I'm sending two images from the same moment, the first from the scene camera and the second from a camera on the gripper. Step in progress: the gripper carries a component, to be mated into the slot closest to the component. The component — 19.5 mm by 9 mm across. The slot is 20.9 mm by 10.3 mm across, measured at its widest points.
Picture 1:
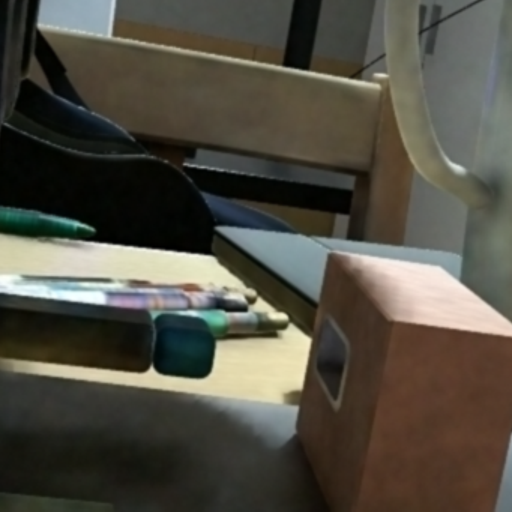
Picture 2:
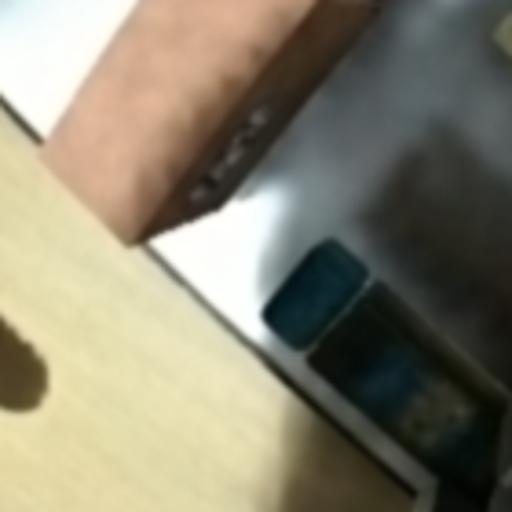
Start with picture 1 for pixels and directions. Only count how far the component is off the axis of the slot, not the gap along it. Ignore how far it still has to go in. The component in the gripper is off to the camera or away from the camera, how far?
Away from the camera, 12.0 mm.

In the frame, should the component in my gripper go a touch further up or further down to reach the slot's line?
up

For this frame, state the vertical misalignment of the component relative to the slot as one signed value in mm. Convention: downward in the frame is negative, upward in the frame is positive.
-1.0 mm
